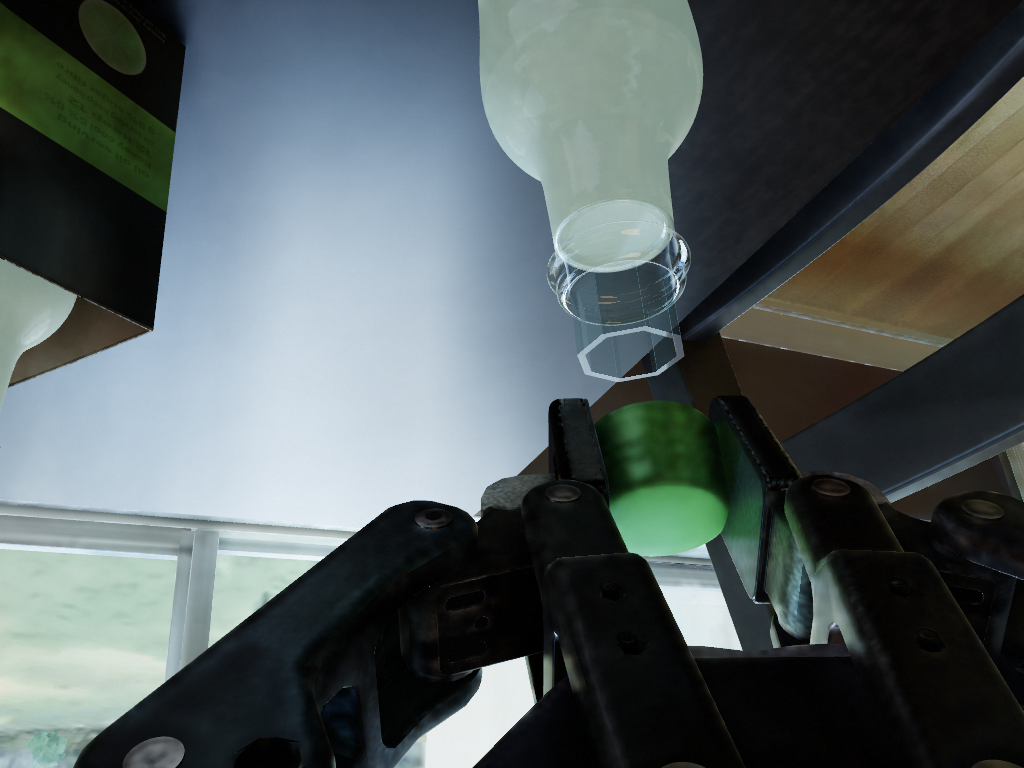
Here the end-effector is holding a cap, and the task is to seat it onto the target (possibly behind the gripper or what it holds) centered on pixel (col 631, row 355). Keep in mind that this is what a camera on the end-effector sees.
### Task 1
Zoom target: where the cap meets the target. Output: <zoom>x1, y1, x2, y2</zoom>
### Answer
<zoom>480, 280, 840, 640</zoom>
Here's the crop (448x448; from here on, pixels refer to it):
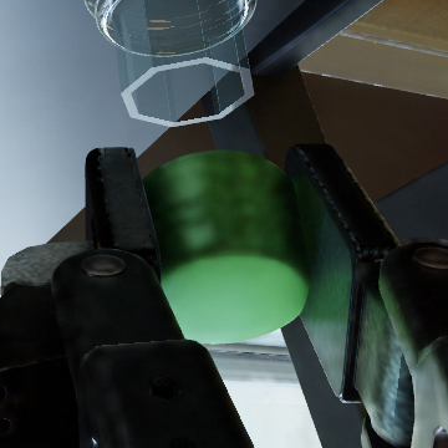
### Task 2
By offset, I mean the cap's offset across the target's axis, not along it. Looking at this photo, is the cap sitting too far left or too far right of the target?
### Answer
It's sitting too far right.
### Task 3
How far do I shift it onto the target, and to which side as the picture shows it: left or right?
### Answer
1 mm to the left
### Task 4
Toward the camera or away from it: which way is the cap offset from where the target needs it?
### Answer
Away
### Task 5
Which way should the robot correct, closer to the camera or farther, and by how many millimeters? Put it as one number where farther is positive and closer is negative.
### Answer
-10 mm
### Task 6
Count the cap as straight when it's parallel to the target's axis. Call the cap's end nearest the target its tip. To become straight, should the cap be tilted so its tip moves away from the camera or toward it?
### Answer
It should be tilted so its tip moves toward the camera.
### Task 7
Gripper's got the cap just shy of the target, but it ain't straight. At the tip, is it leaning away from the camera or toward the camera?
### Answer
Away
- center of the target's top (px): (188, 93)
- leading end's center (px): (210, 202)
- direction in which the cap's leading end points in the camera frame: [-0.02, -0.74, 0.67]
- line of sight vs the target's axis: 61°
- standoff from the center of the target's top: 14 mm
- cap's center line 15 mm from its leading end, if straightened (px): (224, 296)
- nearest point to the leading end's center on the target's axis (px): (200, 175)
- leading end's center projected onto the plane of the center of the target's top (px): (198, 123)
